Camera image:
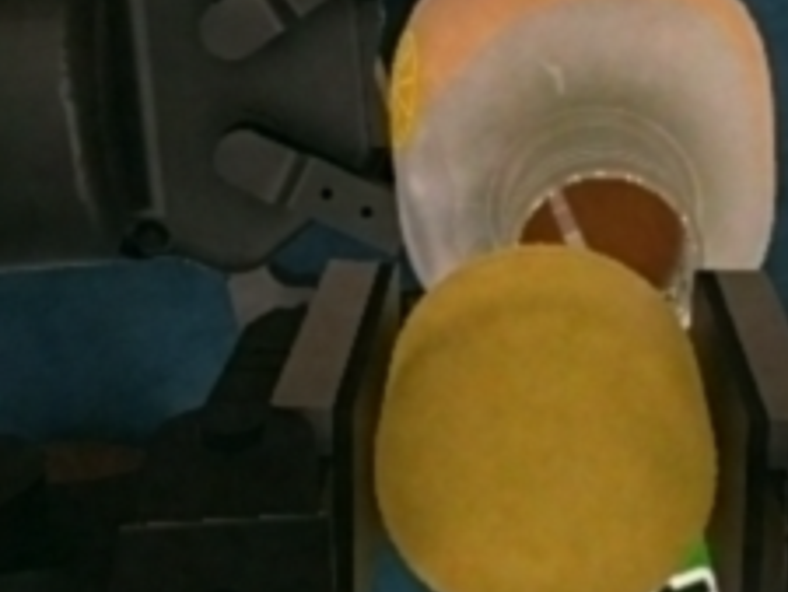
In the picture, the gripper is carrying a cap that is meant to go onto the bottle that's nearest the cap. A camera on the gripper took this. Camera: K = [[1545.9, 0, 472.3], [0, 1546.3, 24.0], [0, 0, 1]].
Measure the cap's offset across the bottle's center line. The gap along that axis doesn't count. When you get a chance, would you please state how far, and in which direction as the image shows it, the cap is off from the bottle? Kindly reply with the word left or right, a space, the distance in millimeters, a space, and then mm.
left 9 mm
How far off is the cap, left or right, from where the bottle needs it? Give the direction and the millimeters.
9 mm left
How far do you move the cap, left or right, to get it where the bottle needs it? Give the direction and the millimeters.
9 mm right
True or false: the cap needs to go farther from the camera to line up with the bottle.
True
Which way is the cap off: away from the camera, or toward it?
toward
